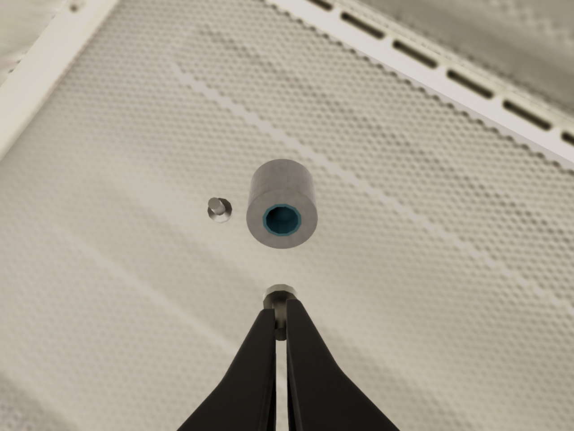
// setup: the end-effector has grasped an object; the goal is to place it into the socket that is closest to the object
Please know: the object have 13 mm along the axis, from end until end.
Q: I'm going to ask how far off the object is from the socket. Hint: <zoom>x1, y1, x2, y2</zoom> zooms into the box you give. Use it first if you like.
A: <zoom>170, 170, 380, 380</zoom>
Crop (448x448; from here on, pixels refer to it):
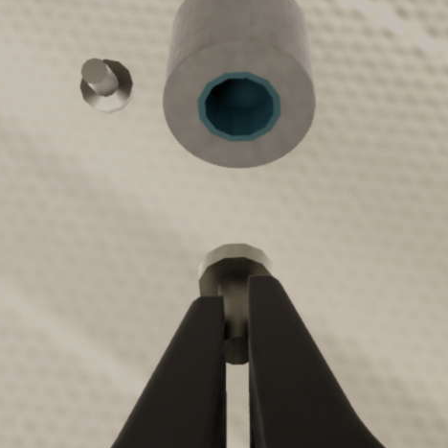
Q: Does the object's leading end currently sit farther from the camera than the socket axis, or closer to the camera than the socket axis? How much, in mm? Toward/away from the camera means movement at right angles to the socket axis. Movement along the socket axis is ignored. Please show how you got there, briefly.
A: Leading end at [236, 271], socket at [239, 107]
Gap along the axis ≈ 32.9 mm
Pushed straight in, it lands at [237, 121]
Its miss has a component of 13.7 px farther from the camera
Scale that way ≈ 5.61 px/mm
Offset = 13.7 / 5.61 = 2.4 mm
Answer: 2.4 mm farther
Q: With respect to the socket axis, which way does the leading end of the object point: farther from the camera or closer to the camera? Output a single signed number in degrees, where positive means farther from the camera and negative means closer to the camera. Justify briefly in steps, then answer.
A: If it were straight, the object would be seen about 42° from end-on
It's seen about 42° from end-on
Its tail end leans 42 - 42 = 0°
Answer: 0
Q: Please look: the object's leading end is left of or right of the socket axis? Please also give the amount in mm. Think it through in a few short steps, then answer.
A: Leading end at [236, 271], socket at [239, 107]
Gap along the axis ≈ 32.9 mm
Pushed straight in, it lands at [237, 121]
Its miss has a component of 1.4 px left
Scale that way ≈ 6.71 px/mm
Offset = 1.4 / 6.71 = 0.2 mm
Answer: 0.2 mm left
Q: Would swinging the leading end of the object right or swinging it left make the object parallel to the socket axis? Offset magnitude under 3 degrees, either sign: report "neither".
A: neither
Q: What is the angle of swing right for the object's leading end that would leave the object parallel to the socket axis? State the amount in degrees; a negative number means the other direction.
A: 1
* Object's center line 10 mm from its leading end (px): [236, 331]
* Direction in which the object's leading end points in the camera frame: [-0.02, -0.52, 0.85]
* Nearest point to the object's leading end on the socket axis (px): [238, 256]
